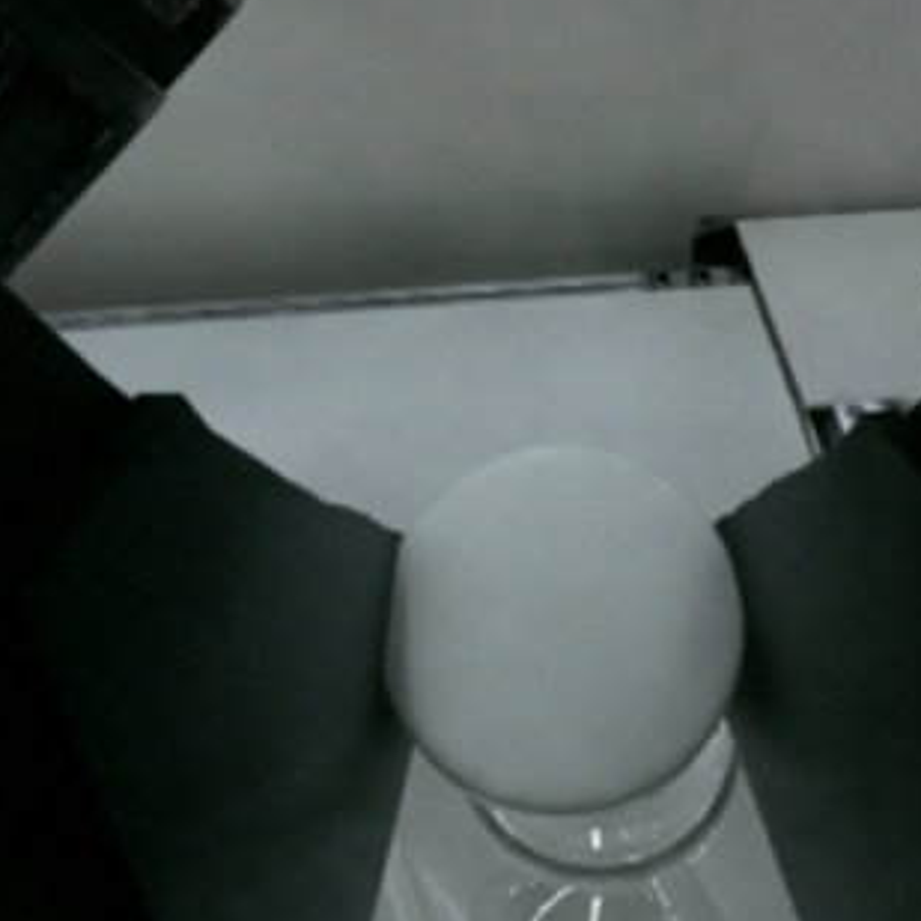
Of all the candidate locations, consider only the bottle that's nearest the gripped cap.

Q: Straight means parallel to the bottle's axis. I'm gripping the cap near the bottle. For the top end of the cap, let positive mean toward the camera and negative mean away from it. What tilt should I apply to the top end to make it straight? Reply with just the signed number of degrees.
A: -12
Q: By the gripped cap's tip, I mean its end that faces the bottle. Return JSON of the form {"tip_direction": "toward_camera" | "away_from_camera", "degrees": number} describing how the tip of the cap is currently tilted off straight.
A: {"tip_direction": "away_from_camera", "degrees": 12}
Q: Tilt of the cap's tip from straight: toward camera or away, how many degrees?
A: Away, 12°
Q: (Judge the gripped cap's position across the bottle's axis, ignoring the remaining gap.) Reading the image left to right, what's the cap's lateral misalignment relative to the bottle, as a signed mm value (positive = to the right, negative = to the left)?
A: -3.5 mm
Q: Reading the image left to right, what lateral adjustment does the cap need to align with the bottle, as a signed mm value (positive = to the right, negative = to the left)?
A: +3.5 mm
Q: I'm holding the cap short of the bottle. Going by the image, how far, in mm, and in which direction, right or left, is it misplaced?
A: 3.5 mm, left
